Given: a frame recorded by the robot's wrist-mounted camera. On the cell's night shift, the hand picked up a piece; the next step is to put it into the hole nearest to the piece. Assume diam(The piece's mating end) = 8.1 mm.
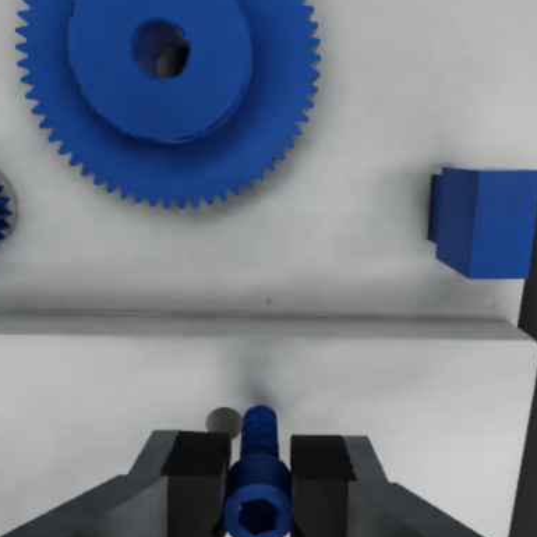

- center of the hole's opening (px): (224, 424)
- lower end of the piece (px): (259, 419)
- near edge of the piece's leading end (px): (260, 403)
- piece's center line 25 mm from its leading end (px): (258, 501)
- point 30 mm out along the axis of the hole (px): (210, 534)
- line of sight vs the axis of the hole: 36 degrees
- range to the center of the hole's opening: 11.3 cm
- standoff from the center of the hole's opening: 0.25 cm
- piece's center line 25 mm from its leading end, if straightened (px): (260, 507)
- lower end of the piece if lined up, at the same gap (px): (223, 431)

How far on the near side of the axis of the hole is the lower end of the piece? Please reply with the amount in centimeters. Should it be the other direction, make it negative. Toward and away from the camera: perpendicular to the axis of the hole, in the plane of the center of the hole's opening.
0.34

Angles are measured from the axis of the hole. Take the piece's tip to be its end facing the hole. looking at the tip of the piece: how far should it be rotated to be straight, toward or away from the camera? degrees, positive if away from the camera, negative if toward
-3°

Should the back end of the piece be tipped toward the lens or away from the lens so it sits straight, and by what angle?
Away from the lens, 3°

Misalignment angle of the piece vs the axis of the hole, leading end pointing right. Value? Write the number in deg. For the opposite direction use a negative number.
1
